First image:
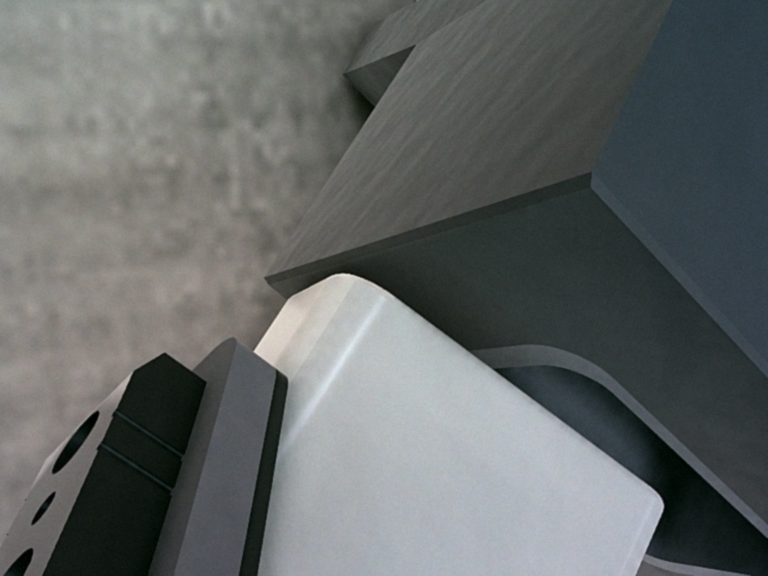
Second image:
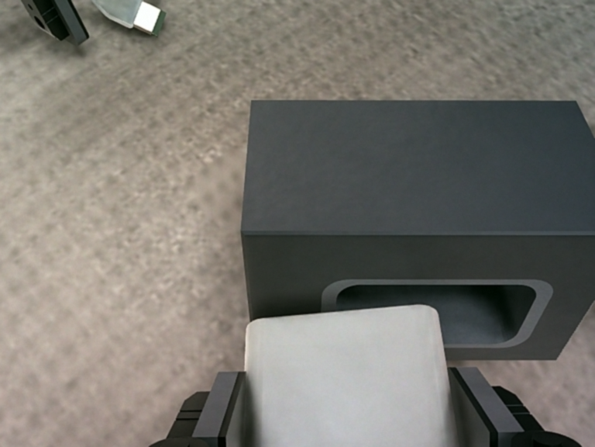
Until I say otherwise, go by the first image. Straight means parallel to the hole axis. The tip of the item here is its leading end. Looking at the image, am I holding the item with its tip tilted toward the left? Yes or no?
No
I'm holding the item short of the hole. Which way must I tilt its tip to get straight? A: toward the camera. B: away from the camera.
B
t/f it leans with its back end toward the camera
false
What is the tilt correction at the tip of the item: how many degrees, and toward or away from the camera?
5° away from the camera
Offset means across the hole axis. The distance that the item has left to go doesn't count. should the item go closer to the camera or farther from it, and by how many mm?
farther from the camera, 11 mm
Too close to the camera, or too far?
Too close.
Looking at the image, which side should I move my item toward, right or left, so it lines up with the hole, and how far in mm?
Right, 21 mm
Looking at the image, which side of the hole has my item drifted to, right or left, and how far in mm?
Left, 21 mm
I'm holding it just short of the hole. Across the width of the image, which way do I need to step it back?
To the right.
